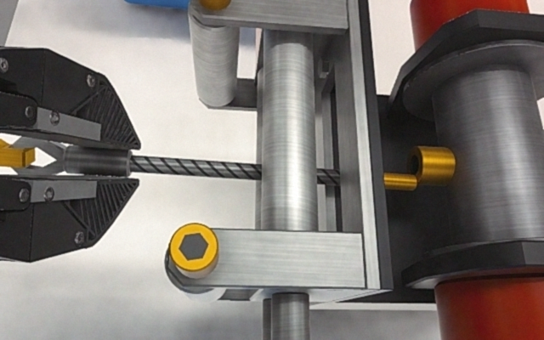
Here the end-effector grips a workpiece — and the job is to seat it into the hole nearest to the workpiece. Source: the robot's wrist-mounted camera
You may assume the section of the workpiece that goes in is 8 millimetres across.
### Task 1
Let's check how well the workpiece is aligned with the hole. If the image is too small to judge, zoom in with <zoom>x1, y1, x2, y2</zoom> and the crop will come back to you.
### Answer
<zoom>360, 130, 460, 230</zoom>
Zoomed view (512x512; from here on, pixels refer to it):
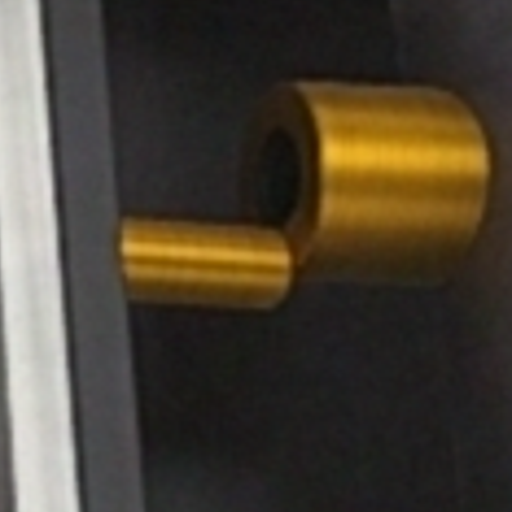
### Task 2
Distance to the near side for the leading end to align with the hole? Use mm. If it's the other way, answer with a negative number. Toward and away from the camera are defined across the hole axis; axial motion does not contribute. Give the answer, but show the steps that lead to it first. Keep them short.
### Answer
Leading end at (276, 269), hole at (278, 180)
Gap along the axis ≈ 0.5 mm
Pushed straight in, it lands at (280, 269)
Its miss has a component of 6.7 px to the near side
Scale that way ≈ 4.2 px/mm
Offset = 6.7 / 4.2 = 1.6 mm
Final answer: -1.6
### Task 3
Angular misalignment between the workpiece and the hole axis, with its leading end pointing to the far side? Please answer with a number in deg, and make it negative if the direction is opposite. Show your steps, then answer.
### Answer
If it were straight, the workpiece would be seen about 67° from end-on
It's seen about 62° from end-on
Its tail end leans 67 - 62 = 5° to the near side, so its leading end points to the far side
Final answer: 5
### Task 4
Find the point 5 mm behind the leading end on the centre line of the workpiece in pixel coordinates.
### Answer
(229, 266)
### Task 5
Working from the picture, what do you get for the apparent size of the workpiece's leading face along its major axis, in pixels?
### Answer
79
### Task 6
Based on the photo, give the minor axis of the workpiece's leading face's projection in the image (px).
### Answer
39
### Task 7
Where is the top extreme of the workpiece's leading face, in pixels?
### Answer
(278, 229)
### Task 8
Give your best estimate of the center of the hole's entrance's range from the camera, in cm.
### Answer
23.4 cm
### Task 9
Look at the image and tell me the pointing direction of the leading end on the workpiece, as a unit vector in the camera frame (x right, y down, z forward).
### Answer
[0.98, 0.07, 0.17]
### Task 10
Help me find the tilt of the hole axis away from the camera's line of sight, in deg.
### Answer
67
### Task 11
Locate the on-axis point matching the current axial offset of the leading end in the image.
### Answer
(273, 180)
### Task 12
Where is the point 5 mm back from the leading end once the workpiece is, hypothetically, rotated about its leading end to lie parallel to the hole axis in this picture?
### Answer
(227, 267)
